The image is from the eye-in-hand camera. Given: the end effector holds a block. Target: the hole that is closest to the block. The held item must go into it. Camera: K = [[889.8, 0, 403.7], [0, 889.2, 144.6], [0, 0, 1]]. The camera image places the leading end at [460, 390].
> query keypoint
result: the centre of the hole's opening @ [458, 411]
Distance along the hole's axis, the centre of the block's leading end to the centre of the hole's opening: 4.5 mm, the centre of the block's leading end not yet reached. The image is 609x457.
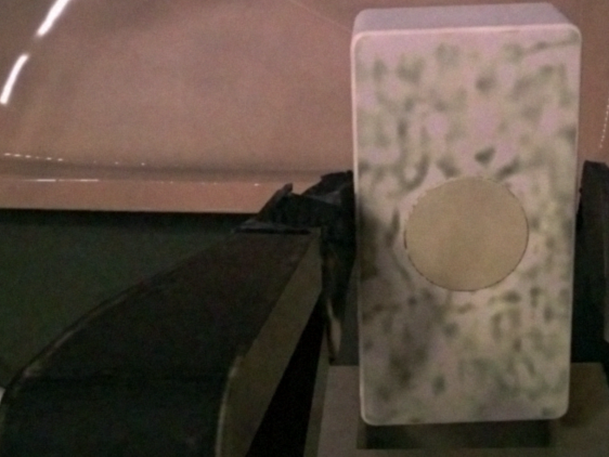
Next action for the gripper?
It's lined up and straight, so guide it straight in.
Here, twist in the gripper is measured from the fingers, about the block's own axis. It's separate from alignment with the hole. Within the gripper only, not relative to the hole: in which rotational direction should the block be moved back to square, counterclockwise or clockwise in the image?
Clockwise
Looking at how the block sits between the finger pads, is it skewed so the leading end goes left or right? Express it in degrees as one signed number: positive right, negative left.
+1
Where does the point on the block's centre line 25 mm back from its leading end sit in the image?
[459, 269]
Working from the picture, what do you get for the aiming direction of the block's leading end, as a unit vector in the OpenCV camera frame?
[0.03, 0.95, 0.31]
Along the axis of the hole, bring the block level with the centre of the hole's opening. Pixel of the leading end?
[460, 410]
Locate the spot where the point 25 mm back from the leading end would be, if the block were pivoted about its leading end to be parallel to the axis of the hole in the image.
[460, 270]
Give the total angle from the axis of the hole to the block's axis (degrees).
1
